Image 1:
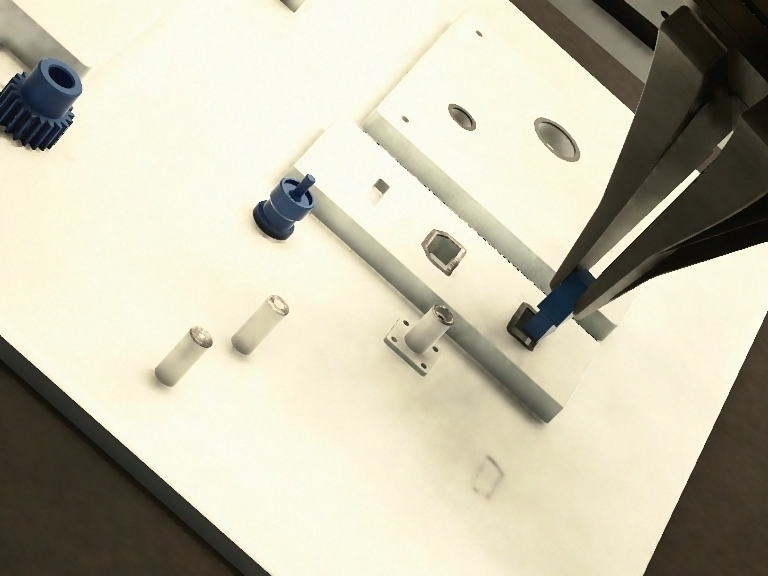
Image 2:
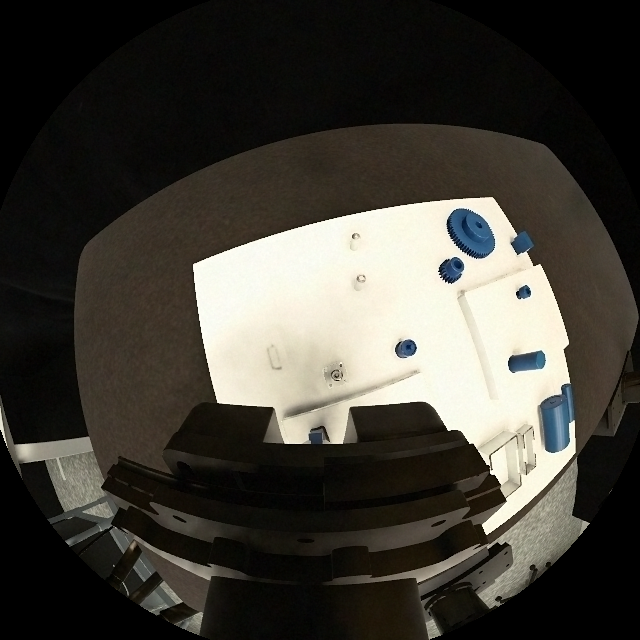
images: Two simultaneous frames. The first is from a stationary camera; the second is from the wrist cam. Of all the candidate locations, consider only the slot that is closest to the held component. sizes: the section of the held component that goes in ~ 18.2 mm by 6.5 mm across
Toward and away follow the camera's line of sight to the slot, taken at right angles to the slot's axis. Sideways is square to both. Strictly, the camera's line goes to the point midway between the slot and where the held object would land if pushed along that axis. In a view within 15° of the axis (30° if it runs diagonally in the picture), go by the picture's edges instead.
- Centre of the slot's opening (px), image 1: [527, 326]
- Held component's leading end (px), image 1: [538, 330]
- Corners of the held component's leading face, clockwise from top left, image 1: [521, 329], [541, 316], [554, 330], [534, 343]
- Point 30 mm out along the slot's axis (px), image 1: [585, 268]
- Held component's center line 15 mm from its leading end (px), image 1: [567, 300]
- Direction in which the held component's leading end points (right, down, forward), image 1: [-0.61, 0.66, 0.44]
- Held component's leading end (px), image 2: [317, 441]
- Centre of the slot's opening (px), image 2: [321, 441]
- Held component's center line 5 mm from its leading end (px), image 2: [317, 443]
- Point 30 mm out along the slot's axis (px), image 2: [321, 453]
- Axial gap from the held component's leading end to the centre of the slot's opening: 2 mm
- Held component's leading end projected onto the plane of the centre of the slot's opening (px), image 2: [317, 440]
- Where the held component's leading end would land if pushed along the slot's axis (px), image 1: [533, 334]
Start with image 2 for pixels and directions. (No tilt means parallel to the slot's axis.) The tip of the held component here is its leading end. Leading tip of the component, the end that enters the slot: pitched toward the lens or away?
Toward the lens
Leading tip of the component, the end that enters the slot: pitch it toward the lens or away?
Away
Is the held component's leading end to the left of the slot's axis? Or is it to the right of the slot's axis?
Left
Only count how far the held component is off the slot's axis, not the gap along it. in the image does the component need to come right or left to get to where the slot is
right
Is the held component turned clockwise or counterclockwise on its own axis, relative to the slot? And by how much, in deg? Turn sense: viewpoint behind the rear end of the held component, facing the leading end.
Clockwise, 11.5°
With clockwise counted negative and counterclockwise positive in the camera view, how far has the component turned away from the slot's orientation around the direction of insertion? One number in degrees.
-11.5°
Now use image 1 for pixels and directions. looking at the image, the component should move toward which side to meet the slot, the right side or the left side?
the left side
